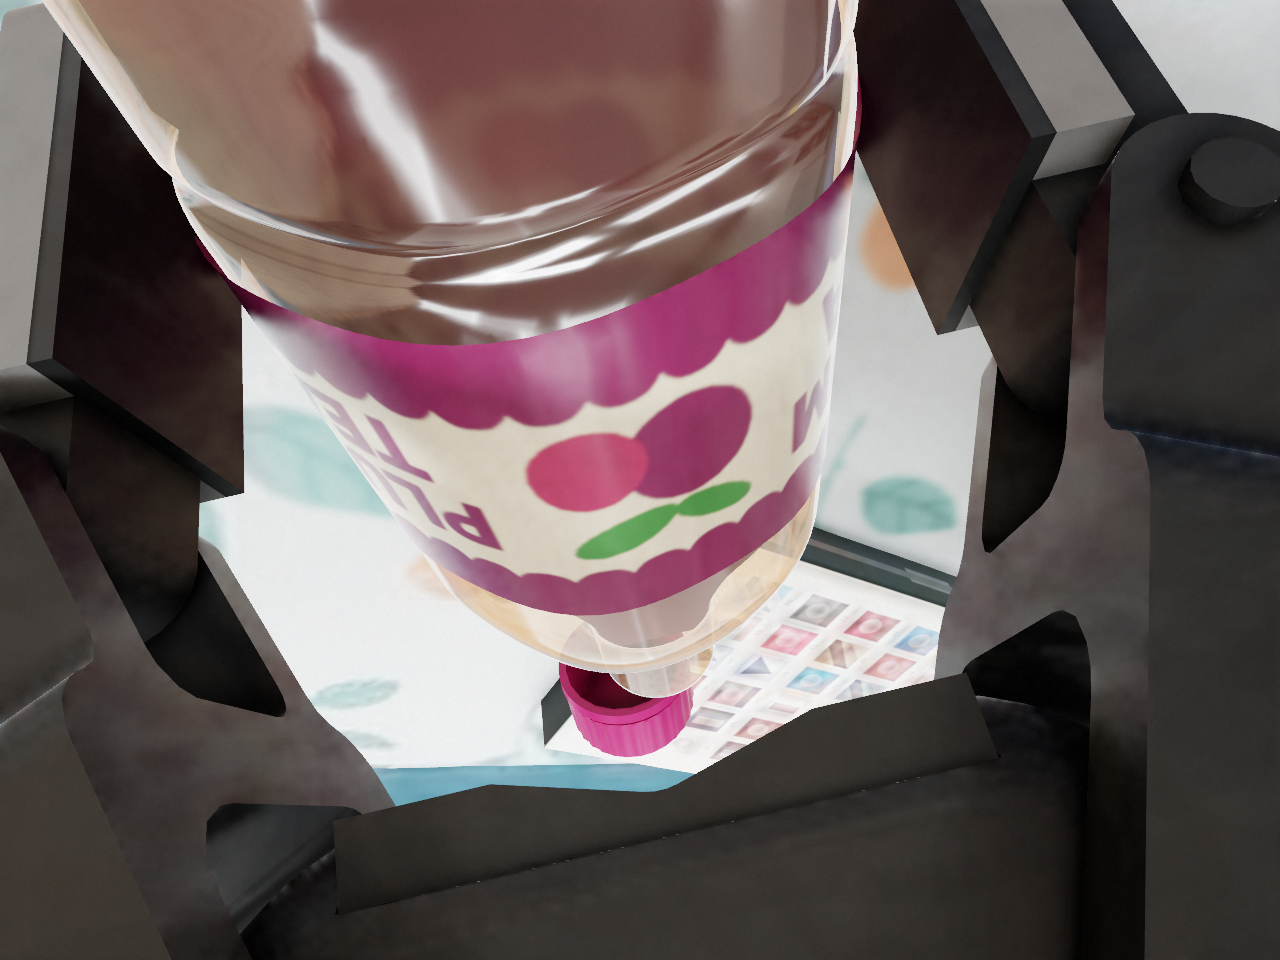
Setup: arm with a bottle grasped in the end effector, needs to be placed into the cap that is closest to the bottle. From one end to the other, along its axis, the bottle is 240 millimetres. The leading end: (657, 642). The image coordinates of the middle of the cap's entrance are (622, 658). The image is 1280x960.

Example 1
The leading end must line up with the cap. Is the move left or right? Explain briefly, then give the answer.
Leading end at (657, 642), cap at (622, 658)
Gap along the axis ≈ 9.4 mm
Pushed straight in, it lands at (663, 666)
Its miss has a component of 37.4 px right
Scale that way ≈ 4.31 px/mm
Offset = 37.4 / 4.31 = 8.7 mm
Answer: Left

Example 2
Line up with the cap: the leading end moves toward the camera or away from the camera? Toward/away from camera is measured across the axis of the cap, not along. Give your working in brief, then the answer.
Leading end at (657, 642), cap at (622, 658)
Gap along the axis ≈ 9.4 mm
Pushed straight in, it lands at (663, 666)
Its miss has a component of 18.9 px toward the camera
Scale that way ≈ 3.58 px/mm
Offset = 18.9 / 3.58 = 5.3 mm
Answer: Away

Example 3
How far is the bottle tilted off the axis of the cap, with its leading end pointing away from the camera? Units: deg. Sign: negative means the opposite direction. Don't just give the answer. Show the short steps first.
Leading end at (657, 642)
50 mm back along its center line: (627, 522)
If it were straight, that would be at (620, 477)
The difference has a component of 40.0 px toward the camera
At about 3.86 px/mm, that's 40.0 / 3.86 = 10.4 mm
Its tail end leans asin(10.4 / 50) = 12° that way, so its leading end points away from the camera
Answer: 12

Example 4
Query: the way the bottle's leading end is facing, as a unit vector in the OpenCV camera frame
[0.12, 0.58, 0.81]

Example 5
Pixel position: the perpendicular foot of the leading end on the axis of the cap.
(615, 634)
